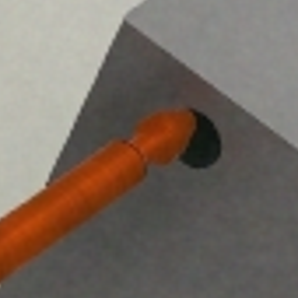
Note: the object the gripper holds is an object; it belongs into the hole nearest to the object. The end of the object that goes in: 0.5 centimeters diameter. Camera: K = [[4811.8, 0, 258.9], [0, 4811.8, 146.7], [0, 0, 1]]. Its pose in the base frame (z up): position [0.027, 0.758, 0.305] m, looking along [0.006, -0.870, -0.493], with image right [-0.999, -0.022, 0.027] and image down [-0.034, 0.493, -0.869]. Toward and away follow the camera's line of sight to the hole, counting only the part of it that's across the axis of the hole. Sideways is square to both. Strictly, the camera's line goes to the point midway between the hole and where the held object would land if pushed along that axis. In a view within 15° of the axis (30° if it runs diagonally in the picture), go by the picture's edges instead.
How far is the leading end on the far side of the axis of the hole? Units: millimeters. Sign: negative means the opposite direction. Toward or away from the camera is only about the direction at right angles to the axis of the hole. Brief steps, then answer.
Leading end at (188, 118), hole at (192, 138)
Gap along the axis ≈ 1.6 mm
Pushed straight in, it lands at (196, 112)
Its miss has a component of 19.3 px toward the camera
Scale that way ≈ 7.42 px/mm
Offset = 19.3 / 7.42 = 2.6 mm
Final answer: -2.6
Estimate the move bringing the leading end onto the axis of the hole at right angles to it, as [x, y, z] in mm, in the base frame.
[0.4, -0.2, -3.1]
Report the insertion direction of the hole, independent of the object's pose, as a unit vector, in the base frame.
[-0.49, -0.87, 0.00]
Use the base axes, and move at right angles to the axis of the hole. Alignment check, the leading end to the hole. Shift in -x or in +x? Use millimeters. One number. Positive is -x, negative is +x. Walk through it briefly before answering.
Move down in the image ≈ 1.8 mm, along [-0.64, 0.36, -0.67]
Move away from the camera ≈ 2.6 mm, along [0.59, -0.33, -0.74]
x: 1.8 × -0.64 + 2.6 × 0.59 = 0.4 mm
Final answer: -0.4
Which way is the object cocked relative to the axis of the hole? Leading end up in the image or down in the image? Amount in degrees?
2° down
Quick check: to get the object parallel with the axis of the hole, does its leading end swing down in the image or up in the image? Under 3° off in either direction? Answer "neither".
neither
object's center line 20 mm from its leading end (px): (76, 197)
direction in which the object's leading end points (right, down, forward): [0.53, -0.39, 0.75]
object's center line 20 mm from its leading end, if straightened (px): (81, 202)
